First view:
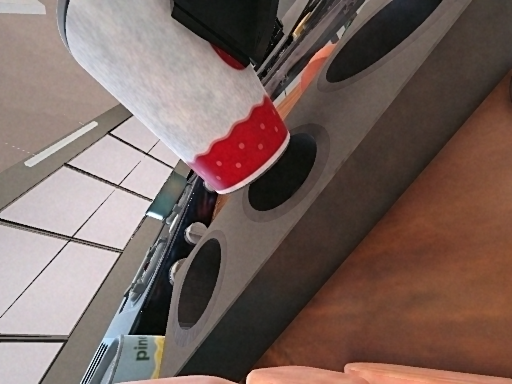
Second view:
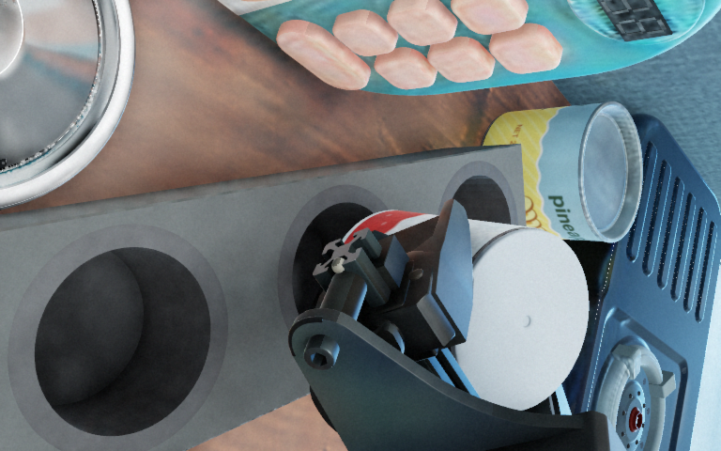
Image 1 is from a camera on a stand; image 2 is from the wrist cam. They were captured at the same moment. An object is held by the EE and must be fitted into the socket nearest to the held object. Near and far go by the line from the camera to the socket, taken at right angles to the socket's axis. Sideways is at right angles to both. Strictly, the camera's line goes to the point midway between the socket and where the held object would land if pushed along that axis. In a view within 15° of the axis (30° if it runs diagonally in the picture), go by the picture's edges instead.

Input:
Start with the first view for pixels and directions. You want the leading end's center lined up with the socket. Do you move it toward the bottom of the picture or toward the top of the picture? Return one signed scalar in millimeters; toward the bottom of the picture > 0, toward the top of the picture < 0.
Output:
-4.2
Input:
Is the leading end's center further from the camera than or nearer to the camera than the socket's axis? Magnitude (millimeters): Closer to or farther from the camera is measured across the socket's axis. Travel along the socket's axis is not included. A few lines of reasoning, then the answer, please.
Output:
The first view: leading end at (250, 161), socket at (276, 170)
The second view: leading end at (387, 280), socket at (346, 273)
Let g be the gap along the axis, d the offset away from the first view's camera, and s the offset downward in the first view
s ≈ 4.2 mm
In the first view it looks 12.5 mm out along the axis: 0.87 g + 0.49 d - 0.01 s = 12.5
In the second view it looks 0.5 mm across the axis (down is positive): 0.97 d - 0.25 s = 0.5
Solving: g = 13.5 mm, d = 1.6 mm
=> 1.6 mm further
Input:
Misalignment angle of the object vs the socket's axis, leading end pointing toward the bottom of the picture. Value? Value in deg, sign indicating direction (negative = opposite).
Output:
14
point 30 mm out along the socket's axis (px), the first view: (228, 133)
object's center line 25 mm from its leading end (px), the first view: (214, 116)
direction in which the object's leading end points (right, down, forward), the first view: [0.59, 0.67, 0.46]
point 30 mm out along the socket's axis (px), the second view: (419, 282)
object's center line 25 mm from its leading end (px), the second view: (436, 294)
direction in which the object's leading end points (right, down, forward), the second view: [-0.53, -0.10, 0.85]
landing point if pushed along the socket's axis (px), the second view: (356, 276)
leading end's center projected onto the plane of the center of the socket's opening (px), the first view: (270, 176)
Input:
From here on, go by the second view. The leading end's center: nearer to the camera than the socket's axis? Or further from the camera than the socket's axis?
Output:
further
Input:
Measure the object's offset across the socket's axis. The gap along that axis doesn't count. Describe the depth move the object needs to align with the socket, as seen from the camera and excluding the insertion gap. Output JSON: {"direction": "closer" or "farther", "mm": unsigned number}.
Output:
{"direction": "closer", "mm": 4.5}
